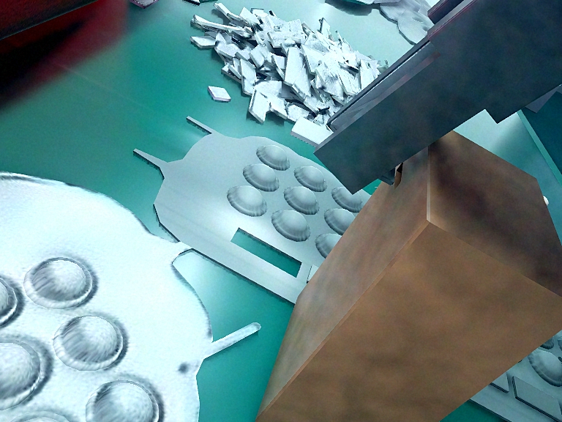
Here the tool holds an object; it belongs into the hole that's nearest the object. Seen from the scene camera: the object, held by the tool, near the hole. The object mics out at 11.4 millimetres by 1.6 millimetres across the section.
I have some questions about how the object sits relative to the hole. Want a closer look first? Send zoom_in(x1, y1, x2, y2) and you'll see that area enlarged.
zoom_in(270, 60, 450, 240)
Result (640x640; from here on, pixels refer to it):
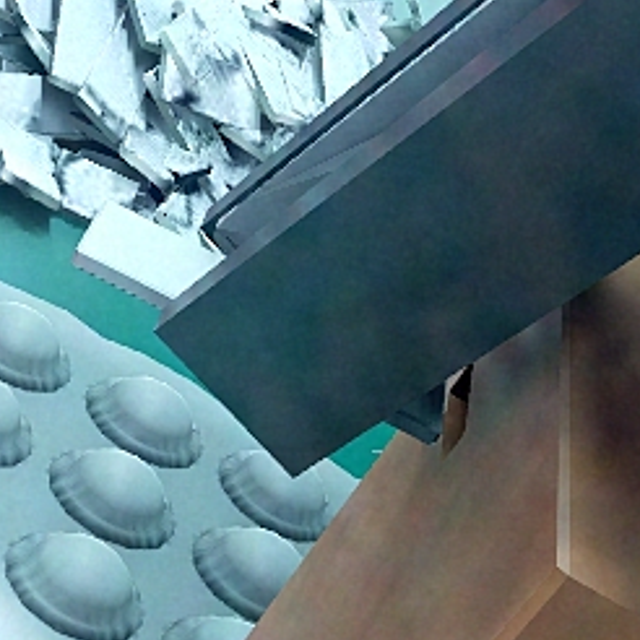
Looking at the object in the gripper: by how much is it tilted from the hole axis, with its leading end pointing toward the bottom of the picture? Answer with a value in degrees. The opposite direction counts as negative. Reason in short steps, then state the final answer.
Leading end at (440, 408)
30 mm back along its center line: (110, 240)
If it were straight, that would be at (118, 224)
The difference has a component of 18.2 px toward the bottom of the picture
At about 12.61 px/mm, that's 18.2 / 12.61 = 1.4 mm
Its rear end leans asin(1.4 / 30) = 3° that way, so its leading end points toward the top of the picture
=> -3
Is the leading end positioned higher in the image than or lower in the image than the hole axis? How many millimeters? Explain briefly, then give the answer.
Leading end at (440, 408), hole at (456, 410)
Gap along the axis ≈ 1.3 mm
Pushed straight in, it lands at (455, 416)
Its miss has a component of 5.7 px toward the bottom of the picture
Scale that way ≈ 12.53 px/mm
Offset = 5.7 / 12.53 = 0.5 mm
=> Lower, 0.5 mm
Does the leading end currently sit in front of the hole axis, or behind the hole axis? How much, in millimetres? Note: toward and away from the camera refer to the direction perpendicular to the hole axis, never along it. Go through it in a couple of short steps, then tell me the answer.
Leading end at (440, 408), hole at (456, 410)
Gap along the axis ≈ 1.3 mm
Pushed straight in, it lands at (455, 416)
Its miss has a component of 1.5 px toward the viewer
Scale that way ≈ 2.59 px/mm
Offset = 1.5 / 2.59 = 0.6 mm
=> In front, 0.6 mm
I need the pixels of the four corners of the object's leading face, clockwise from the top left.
(448, 370), (443, 433), (432, 448), (438, 385)
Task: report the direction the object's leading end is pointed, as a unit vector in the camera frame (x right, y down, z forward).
[0.89, 0.45, 0.02]
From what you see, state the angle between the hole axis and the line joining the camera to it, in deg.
78 degrees
